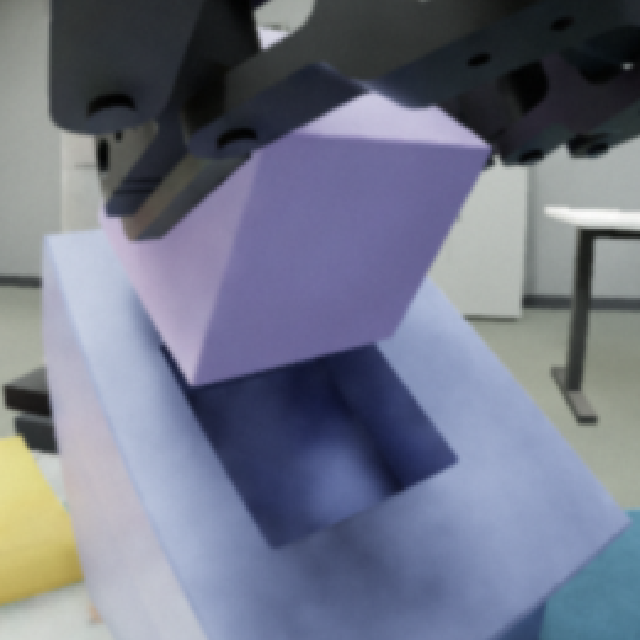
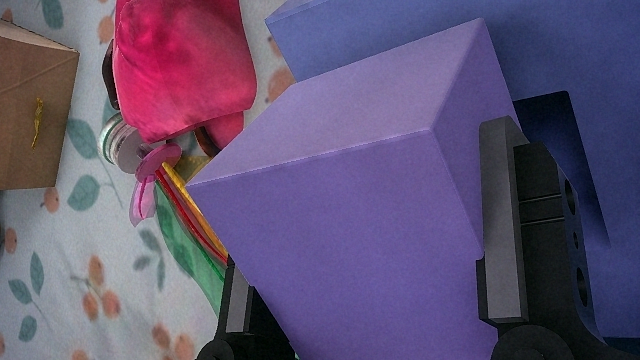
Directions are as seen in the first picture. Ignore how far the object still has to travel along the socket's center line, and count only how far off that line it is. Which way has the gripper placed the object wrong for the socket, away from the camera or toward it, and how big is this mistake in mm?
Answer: Away from the camera, 14.1 mm.

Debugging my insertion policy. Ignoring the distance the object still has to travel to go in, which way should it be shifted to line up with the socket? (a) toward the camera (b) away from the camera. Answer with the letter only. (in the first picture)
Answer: a

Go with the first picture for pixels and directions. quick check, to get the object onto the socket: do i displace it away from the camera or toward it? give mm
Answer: toward the camera, 14.1 mm

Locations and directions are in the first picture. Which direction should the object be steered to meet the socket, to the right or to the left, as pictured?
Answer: It should be steered to the right.

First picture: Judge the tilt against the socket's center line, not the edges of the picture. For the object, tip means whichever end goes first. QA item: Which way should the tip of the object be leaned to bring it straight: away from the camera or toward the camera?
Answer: The tip should be leaned 5° away from the camera.
